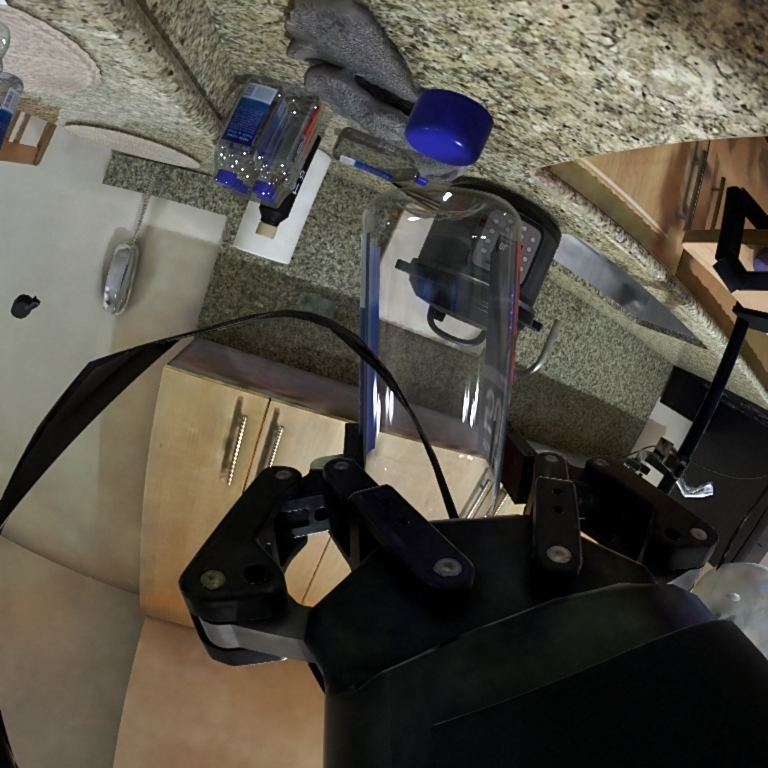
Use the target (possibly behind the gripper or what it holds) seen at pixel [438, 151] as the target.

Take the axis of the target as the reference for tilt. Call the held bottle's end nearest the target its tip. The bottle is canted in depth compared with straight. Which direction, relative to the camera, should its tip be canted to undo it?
Toward the camera

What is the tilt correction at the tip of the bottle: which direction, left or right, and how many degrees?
Right, 21°

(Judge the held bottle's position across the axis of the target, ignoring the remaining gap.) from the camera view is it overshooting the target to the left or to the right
to the right

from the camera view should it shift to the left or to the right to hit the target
to the left

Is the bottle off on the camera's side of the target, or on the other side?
the other side

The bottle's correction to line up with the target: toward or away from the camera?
Toward
